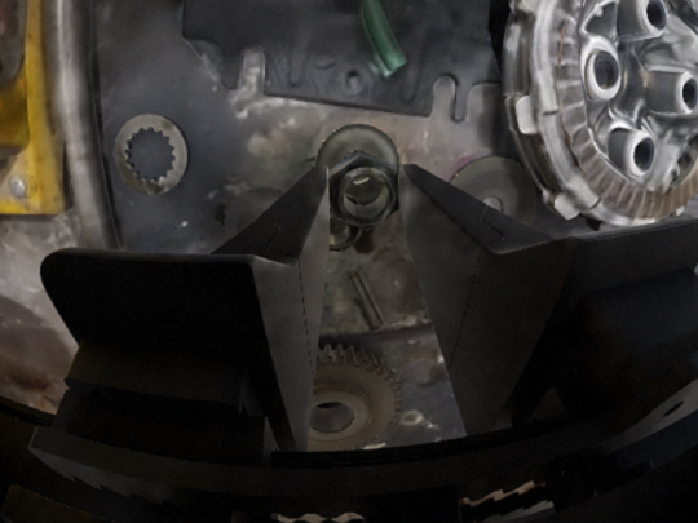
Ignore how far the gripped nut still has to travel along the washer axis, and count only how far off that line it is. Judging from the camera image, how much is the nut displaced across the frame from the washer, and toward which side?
1.4 mm toward the left
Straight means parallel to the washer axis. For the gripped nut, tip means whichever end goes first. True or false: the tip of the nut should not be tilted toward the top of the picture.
True
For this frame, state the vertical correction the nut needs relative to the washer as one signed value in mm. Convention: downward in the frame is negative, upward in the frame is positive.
+3.2 mm
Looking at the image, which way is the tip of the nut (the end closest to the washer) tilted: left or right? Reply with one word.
right
